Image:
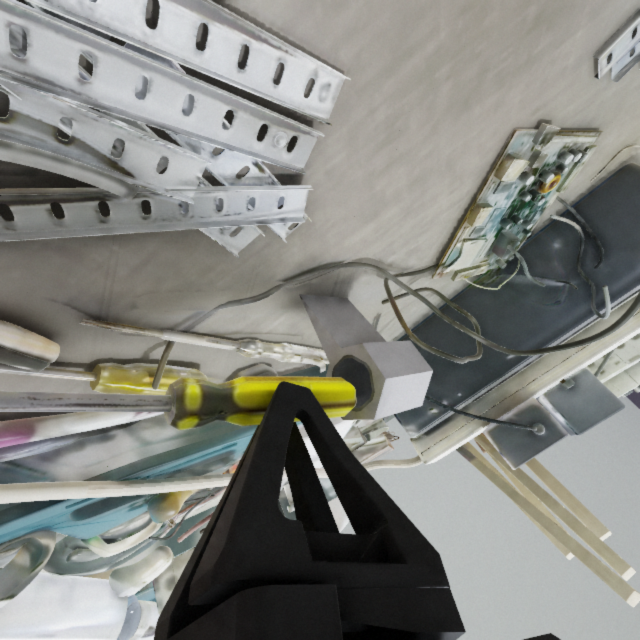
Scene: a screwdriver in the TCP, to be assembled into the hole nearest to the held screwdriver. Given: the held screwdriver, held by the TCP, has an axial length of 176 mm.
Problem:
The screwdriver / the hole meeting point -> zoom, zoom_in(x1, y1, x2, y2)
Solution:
zoom_in(210, 320, 400, 510)
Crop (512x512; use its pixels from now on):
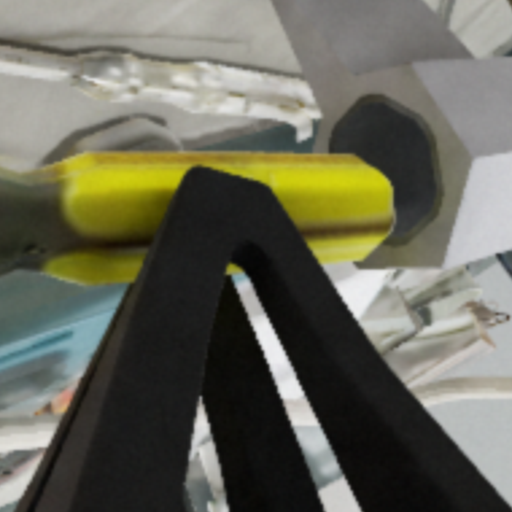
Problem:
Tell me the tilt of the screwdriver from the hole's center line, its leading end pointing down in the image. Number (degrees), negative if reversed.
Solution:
8
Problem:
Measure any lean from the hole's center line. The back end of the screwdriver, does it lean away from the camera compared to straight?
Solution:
Yes
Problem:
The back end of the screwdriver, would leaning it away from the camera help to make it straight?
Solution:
No
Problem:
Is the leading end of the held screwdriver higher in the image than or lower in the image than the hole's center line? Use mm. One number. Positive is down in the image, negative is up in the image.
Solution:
6.9
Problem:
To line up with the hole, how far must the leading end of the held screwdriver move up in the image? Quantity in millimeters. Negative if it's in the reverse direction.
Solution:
6.9
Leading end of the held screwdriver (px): (376, 207)
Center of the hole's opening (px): (382, 168)
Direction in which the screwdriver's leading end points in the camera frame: [0.79, 0.12, 0.61]
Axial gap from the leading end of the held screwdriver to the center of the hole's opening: 3.3 mm
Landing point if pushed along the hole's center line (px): (387, 205)
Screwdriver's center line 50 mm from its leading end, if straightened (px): (158, 253)
